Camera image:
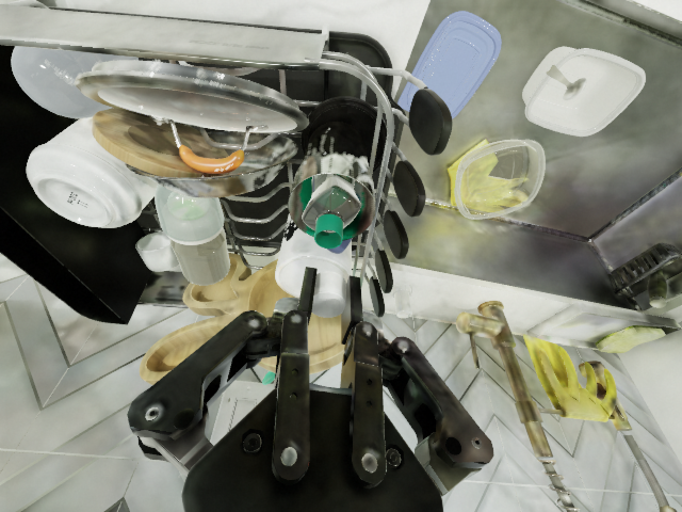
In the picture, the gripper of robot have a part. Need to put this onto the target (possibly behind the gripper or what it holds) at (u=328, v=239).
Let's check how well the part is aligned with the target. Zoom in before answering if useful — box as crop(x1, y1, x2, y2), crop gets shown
crop(260, 210, 380, 330)
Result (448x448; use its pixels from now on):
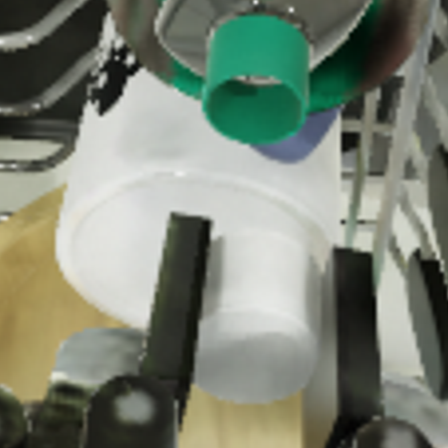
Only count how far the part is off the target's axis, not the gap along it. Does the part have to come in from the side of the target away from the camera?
Yes
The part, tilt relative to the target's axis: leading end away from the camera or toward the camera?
away
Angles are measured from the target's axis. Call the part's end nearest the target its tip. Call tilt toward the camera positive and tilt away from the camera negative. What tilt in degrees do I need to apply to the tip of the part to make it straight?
+11°
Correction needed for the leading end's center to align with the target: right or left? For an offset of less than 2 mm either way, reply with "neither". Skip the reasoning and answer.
left
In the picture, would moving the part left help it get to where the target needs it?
Yes
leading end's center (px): (253, 279)
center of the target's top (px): (254, 109)
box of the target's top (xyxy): [201, 71, 306, 145]
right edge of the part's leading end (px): (320, 283)
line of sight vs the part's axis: 45°
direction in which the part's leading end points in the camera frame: [-0.01, -0.63, 0.78]
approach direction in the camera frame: [0.04, -0.76, 0.65]
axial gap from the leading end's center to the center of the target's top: 34.7 mm
